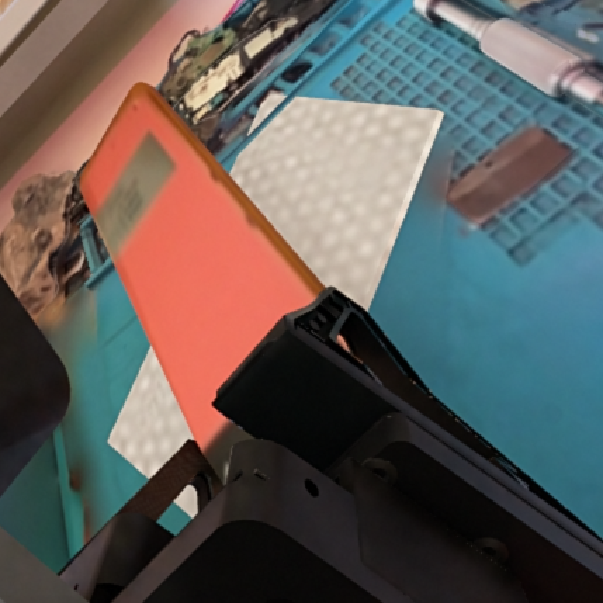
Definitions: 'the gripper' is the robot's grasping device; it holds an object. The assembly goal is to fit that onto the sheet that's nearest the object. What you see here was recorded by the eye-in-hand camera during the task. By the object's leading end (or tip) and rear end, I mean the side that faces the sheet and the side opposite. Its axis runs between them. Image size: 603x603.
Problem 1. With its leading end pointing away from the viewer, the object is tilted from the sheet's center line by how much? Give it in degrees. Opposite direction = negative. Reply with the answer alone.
+5
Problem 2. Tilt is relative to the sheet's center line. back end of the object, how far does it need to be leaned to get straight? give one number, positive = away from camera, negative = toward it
+5°
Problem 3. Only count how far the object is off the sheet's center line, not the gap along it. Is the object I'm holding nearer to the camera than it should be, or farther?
It's farther than it should be.
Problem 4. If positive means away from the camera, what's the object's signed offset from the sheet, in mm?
+3.6 mm
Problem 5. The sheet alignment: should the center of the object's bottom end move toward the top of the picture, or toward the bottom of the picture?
Up
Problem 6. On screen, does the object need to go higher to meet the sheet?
Yes
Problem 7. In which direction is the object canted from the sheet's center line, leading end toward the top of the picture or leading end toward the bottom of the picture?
Up
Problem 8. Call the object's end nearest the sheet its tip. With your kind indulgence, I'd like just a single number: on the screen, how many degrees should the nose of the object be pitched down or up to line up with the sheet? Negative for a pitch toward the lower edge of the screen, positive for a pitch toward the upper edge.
-16°
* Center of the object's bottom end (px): (189, 263)
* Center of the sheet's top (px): (262, 281)
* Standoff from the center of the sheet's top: 38.5 mm
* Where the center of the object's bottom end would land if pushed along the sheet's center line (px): (247, 295)
